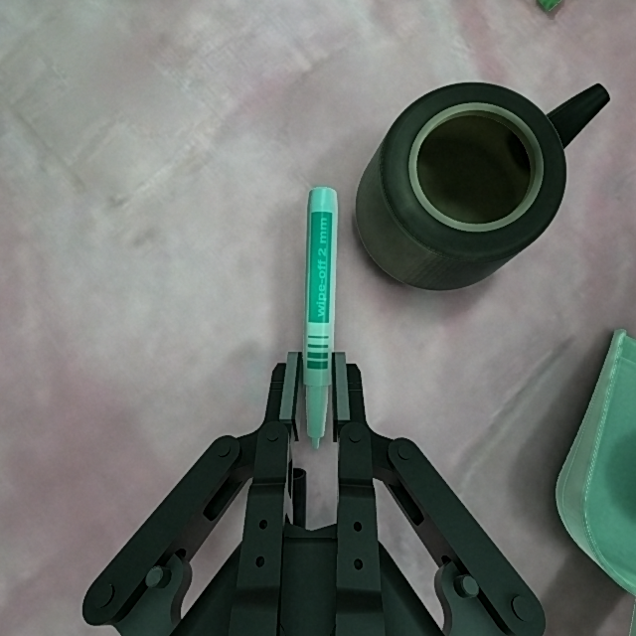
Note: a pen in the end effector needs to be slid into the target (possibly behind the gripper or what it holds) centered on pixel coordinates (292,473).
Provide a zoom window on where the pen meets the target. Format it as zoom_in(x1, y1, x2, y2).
zoom_in(240, 400, 400, 560)
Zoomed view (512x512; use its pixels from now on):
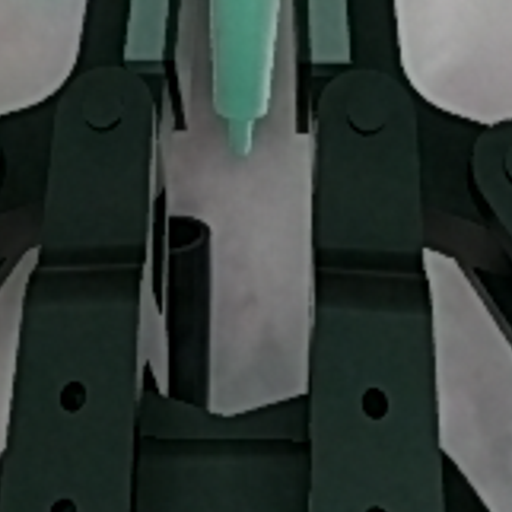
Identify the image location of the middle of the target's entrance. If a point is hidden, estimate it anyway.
[167, 233]
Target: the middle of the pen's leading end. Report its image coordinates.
[239, 154]
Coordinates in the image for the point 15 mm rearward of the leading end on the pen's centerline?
[242, 68]
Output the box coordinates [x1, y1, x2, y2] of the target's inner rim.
[134, 218, 200, 249]
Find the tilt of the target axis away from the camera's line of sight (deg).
66.0
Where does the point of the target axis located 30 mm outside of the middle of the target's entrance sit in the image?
[164, 67]
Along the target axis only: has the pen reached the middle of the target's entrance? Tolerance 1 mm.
No
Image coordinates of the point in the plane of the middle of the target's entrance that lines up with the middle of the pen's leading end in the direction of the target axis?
[242, 263]
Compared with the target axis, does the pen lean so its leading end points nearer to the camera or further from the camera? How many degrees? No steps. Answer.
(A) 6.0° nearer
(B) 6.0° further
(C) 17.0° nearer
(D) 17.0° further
B
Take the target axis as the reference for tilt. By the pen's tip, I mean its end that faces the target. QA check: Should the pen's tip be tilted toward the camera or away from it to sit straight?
The tip should be tilted 6.0° toward the camera.
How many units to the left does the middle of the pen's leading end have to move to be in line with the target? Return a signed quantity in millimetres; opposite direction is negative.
+13.1
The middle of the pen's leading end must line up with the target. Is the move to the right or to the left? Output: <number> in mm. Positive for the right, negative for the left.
-13.1
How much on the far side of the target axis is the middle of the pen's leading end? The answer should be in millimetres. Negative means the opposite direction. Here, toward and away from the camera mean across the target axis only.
-12.5
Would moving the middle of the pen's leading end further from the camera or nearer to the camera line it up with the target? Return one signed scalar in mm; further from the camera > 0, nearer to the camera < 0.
+12.5
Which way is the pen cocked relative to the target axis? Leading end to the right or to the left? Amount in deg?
2.7° left
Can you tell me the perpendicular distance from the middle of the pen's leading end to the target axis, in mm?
18.1
